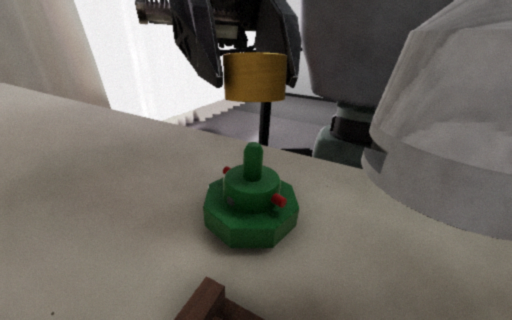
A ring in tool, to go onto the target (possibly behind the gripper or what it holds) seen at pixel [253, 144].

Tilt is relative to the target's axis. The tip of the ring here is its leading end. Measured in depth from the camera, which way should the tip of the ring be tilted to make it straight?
Away from the camera
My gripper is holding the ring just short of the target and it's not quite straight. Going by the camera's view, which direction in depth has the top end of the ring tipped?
Away from the camera
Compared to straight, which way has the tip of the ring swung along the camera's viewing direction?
Toward the camera
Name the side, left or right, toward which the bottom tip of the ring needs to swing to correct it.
left
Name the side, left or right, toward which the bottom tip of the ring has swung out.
right
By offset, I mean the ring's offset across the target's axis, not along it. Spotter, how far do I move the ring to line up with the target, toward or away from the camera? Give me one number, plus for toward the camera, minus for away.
+7.3 mm
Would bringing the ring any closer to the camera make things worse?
No
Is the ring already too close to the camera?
No
